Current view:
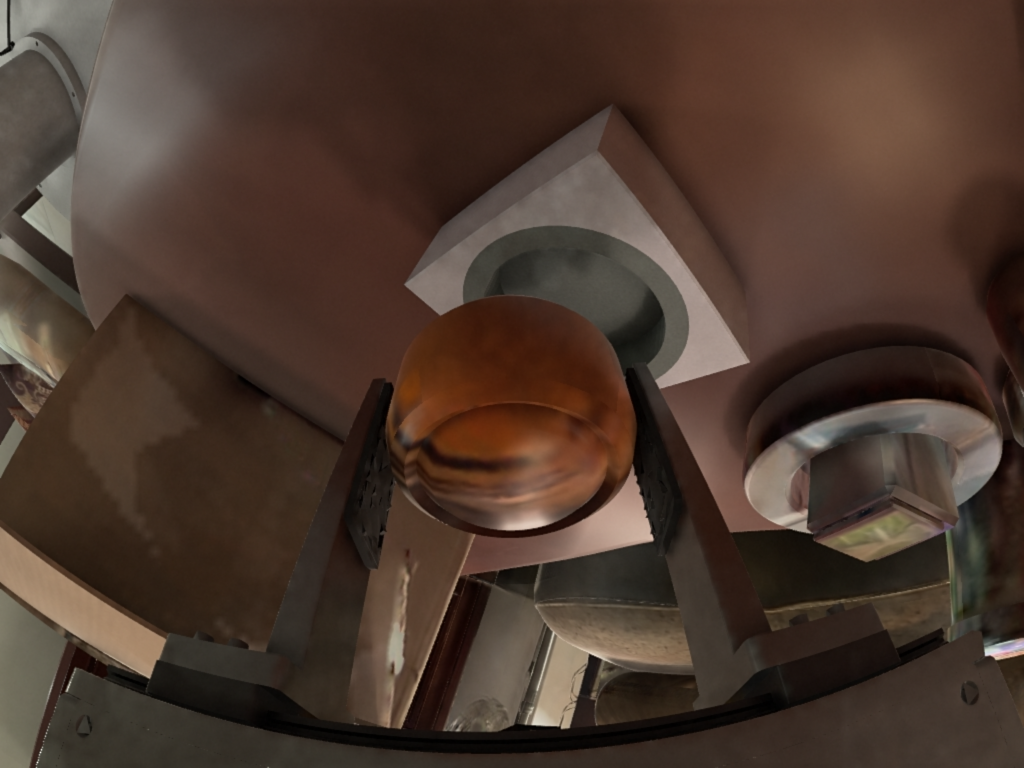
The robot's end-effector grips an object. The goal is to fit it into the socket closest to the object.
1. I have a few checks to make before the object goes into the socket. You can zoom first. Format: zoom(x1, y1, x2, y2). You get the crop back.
zoom(350, 100, 800, 550)
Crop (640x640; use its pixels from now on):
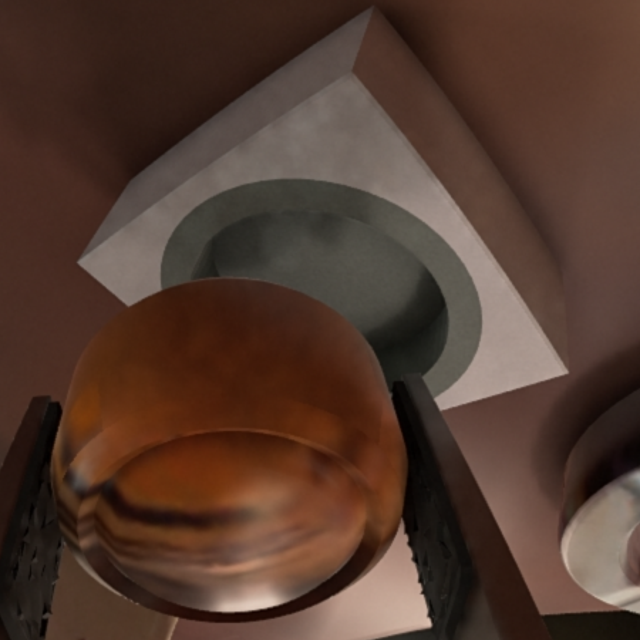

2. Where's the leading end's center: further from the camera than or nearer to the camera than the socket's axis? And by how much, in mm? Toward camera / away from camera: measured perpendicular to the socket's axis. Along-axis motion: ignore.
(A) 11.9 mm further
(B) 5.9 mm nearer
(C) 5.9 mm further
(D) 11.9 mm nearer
B

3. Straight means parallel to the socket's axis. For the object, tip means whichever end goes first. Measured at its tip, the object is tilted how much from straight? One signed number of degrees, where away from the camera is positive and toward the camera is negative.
+18°

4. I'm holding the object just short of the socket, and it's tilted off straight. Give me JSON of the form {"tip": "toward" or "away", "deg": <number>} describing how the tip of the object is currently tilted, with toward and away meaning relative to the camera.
{"tip": "away", "deg": 18}

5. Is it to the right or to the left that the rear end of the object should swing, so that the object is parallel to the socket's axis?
left

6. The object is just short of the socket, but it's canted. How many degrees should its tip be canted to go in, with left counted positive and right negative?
-14°

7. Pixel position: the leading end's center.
(227, 402)

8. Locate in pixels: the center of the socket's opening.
(316, 316)

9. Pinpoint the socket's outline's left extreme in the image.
(190, 276)

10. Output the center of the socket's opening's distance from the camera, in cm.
17.7 cm

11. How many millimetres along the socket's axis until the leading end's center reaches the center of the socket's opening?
38.1 mm

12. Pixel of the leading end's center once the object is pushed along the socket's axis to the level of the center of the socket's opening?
(270, 285)
